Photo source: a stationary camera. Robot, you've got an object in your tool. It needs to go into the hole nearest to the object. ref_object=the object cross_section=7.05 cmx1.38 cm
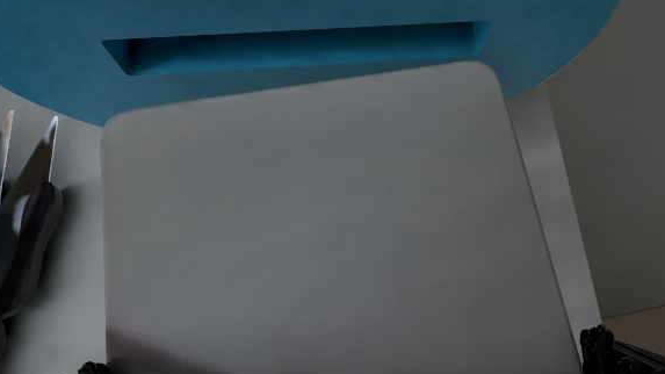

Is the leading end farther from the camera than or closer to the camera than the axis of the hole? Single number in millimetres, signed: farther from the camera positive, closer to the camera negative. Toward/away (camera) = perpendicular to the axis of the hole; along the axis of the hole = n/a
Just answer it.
0

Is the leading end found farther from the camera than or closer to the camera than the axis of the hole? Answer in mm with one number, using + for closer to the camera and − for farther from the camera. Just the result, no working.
0

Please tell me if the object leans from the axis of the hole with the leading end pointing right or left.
Left

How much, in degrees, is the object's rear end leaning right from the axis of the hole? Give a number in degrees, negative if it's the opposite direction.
+5

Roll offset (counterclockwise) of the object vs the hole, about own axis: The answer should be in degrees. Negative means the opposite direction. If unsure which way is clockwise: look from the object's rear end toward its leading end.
0

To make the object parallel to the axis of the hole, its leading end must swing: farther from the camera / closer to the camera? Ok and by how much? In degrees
1° closer

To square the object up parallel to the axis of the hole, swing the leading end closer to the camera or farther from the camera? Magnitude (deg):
1° closer

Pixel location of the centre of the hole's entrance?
(307, 48)

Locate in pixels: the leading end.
(309, 96)

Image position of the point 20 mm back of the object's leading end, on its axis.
(325, 198)

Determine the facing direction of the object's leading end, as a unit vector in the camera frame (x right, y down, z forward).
[-0.21, -0.92, 0.34]

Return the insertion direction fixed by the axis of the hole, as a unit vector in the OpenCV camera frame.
[-0.12, -0.93, 0.34]

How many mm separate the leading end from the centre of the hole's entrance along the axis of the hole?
10 mm

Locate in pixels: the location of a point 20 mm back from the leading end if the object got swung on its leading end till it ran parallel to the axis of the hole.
(315, 200)

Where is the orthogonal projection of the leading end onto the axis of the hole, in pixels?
(310, 97)

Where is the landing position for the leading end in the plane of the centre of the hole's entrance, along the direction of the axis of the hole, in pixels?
(306, 47)
